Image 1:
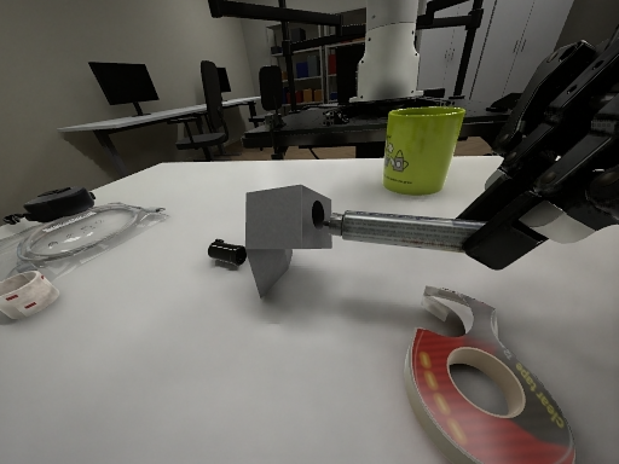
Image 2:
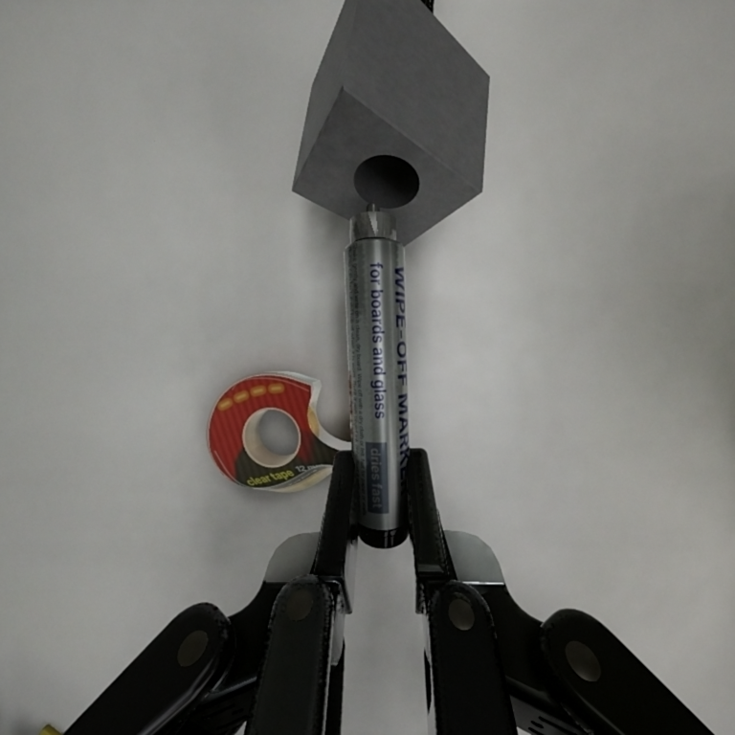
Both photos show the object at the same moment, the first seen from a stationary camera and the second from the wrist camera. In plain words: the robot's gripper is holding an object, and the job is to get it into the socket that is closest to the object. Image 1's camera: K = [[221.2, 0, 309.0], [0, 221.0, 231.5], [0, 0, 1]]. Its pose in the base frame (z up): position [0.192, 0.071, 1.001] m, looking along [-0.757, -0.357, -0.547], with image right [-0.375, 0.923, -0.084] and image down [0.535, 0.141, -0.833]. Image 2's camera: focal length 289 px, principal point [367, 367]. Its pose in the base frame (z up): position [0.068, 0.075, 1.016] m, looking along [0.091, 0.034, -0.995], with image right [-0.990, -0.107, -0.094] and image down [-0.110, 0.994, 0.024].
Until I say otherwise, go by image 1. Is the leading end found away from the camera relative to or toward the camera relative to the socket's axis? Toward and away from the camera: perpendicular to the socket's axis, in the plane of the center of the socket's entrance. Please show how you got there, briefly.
Image 1: leading end at [322, 222], socket at [318, 215]
Image 2: leading end at [372, 202], socket at [386, 184]
Let g be the gap along the axis, d the offset away from image 1's camera, and s the offset downward in image 1
s ≈ 4.8 mm
In image 1 it looks 2.1 mm out along the axis: 0.91 g + 0.42 d - 0.01 s = 2.1
In image 2 it looks -3.4 mm across the axis (right is positive): 0.93 d - 0.37 s = -3.4
Solving: g = 3.2 mm, d = -1.7 mm
So: toward
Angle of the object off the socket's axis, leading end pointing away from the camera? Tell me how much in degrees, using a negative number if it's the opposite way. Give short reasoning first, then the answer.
If it were straight, the object would be seen about 66° from end-on
It's seen about 80° from end-on
Its rear end leans 80 - 66 = 14° away from the camera, so its leading end points toward the camera
So: -14
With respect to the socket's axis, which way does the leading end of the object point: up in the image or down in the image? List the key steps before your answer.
Leading end at [322, 222]
50 mm back along its center line: [406, 230]
If it were straight, that would be at [408, 217]
The difference has a component of 13.8 px down in the image
At about 1.79 px/mm, that's 13.8 / 1.79 = 7.7 mm
Its rear end leans asin(7.7 / 50) = 9° that way, so its leading end points up in the image
So: up
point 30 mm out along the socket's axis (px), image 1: [364, 211]
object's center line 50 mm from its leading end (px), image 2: [378, 367]
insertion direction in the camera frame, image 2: [0.12, -0.98, 0.17]
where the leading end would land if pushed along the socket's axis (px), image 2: [374, 193]
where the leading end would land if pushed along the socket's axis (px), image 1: [317, 222]
